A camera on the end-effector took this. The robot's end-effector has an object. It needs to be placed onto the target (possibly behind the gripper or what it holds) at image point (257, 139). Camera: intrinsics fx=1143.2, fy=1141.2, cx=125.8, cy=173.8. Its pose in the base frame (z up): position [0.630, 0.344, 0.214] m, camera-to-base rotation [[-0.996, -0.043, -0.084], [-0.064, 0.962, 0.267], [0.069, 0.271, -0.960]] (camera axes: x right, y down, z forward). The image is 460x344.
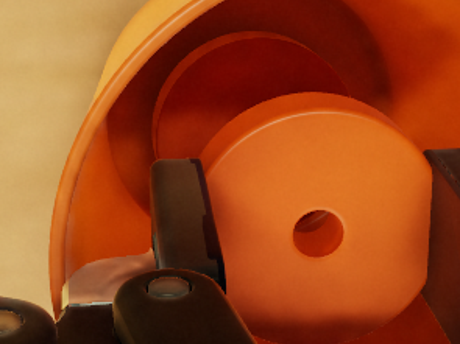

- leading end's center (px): (304, 209)
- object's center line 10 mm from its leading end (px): (317, 233)
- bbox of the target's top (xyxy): [156, 40, 358, 236]
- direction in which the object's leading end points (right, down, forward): [-0.04, -0.32, 0.95]
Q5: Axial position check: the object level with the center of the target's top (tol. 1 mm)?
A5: no
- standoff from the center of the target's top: 36.6 mm
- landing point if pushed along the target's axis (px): (260, 148)
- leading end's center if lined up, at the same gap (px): (301, 198)
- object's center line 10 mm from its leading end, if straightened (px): (319, 230)
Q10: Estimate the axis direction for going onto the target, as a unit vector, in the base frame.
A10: [0.00, 0.00, -1.00]
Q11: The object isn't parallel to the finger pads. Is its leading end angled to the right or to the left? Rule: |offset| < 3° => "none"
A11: none
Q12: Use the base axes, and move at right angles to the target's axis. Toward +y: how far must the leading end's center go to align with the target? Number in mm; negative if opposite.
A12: -1.7
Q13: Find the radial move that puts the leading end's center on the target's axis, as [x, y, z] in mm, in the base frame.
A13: [0.7, -1.7, 0.0]
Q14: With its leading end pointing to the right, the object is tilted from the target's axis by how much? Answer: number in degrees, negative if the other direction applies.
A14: 2
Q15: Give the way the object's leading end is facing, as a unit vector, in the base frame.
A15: [-0.03, -0.05, -1.00]
